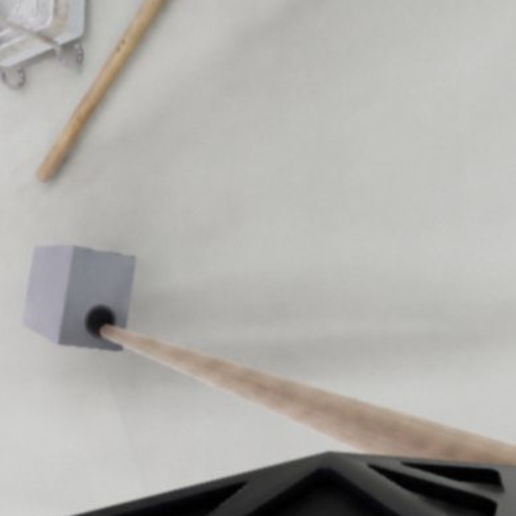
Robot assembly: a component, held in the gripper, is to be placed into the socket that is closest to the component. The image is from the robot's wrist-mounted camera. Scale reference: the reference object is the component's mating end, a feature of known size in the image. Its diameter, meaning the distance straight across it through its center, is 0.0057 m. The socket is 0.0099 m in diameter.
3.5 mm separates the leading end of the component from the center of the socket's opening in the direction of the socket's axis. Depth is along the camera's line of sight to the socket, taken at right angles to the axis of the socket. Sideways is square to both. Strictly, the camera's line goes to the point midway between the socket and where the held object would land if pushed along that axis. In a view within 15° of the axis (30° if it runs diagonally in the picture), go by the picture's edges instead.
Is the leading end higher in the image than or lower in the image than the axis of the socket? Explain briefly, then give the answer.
Leading end at [105, 330], socket at [100, 321]
Gap along the axis ≈ 3.5 mm
Pushed straight in, it lands at [102, 329]
Its miss has a component of 7.0 px toward the bottom of the picture
Scale that way ≈ 2.75 px/mm
Offset = 7.0 / 2.75 = 2.5 mm
Answer: Lower
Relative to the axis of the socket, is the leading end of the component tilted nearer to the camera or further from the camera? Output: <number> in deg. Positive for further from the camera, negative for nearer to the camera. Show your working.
Leading end at [105, 330]
50 mm back along its center line: [174, 356]
If it were straight, that would be at [174, 357]
The difference has a component of 1.0 px nearer to the camera
At about 3.23 px/mm, that's 1.0 / 3.23 = 0.3 mm
Its rear end leans asin(0.3 / 50) = 0° that way
Answer: 0
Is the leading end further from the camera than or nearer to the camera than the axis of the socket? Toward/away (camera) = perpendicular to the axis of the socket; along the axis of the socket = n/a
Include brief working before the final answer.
Leading end at [105, 330], socket at [100, 321]
Gap along the axis ≈ 3.5 mm
Pushed straight in, it lands at [102, 329]
Its miss has a component of 4.2 px further from the camera
Scale that way ≈ 2.51 px/mm
Offset = 4.2 / 2.51 = 1.7 mm
Answer: Further
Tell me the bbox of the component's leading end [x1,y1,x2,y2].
[99, 324, 111, 337]
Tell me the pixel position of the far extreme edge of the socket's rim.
[112, 325]
